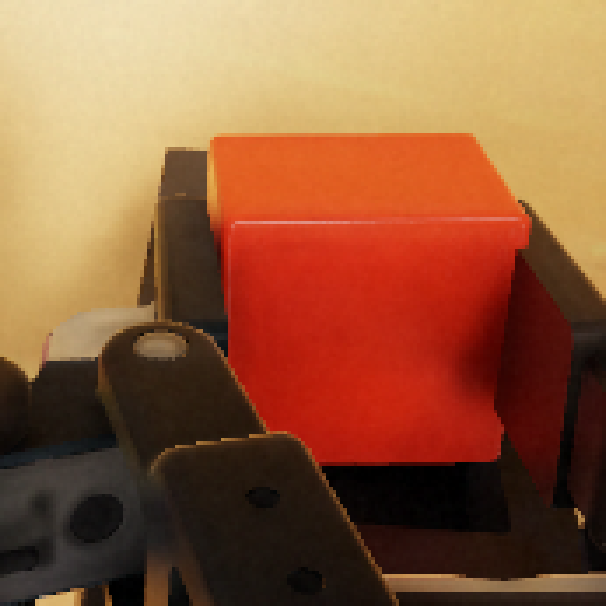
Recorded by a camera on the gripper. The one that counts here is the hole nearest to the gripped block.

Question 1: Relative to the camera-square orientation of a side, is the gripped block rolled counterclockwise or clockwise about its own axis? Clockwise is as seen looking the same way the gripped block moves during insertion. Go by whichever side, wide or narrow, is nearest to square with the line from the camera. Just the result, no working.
Counterclockwise
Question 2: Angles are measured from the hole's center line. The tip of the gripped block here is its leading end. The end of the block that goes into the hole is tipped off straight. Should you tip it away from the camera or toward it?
away
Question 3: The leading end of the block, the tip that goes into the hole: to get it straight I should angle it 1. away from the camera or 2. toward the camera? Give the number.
1
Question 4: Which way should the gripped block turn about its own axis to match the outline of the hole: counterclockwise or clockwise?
Clockwise
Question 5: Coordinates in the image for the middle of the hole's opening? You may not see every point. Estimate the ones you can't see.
(340, 439)
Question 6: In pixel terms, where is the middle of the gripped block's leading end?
(342, 408)
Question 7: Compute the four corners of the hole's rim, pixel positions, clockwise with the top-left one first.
(195, 360), (479, 378), (513, 535), (179, 510)
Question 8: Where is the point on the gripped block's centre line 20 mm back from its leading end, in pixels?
(351, 278)
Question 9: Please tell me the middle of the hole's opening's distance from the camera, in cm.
17.8 cm
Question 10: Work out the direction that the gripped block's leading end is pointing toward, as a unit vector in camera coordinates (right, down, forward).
[-0.01, 0.92, 0.38]
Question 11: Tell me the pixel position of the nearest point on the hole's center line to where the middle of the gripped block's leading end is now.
(342, 411)
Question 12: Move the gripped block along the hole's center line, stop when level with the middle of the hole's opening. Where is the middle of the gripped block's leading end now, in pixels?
(339, 436)
